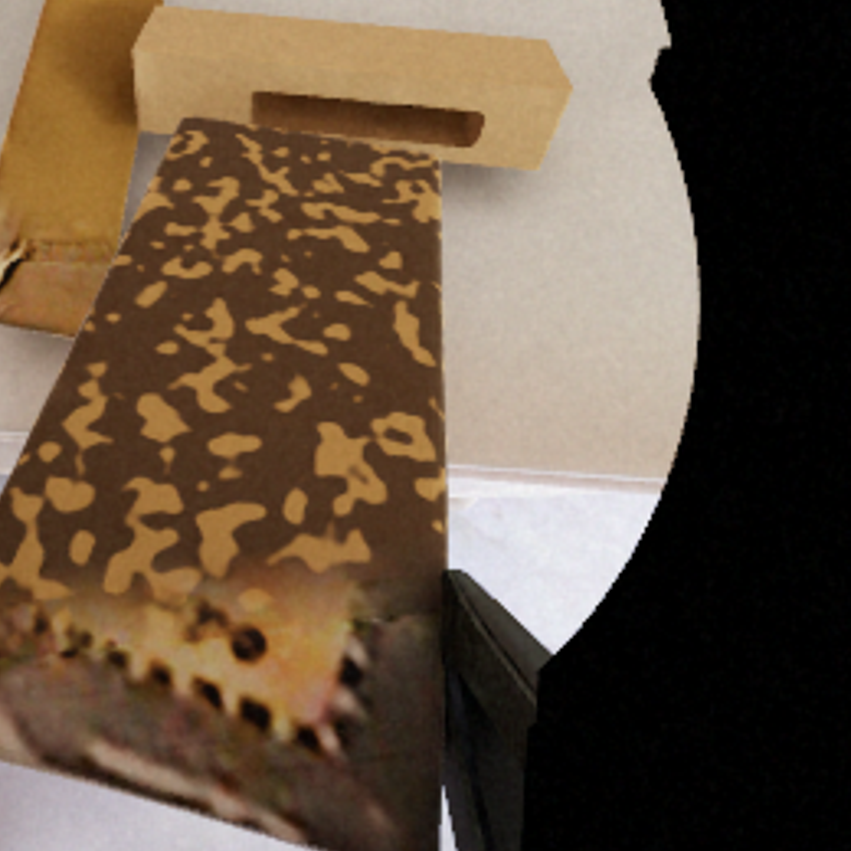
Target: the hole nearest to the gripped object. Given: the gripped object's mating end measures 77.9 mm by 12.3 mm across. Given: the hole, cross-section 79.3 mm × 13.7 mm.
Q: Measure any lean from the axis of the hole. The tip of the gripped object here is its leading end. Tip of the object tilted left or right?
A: Right
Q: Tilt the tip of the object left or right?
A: Left
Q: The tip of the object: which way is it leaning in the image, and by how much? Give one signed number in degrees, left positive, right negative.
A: -6°
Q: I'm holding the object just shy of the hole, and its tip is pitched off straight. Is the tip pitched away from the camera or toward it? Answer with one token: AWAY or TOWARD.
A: TOWARD
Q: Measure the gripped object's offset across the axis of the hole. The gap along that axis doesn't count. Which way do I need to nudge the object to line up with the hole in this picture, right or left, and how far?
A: Right, 16.9 mm
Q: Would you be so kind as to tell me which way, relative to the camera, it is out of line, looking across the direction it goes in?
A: Toward the camera
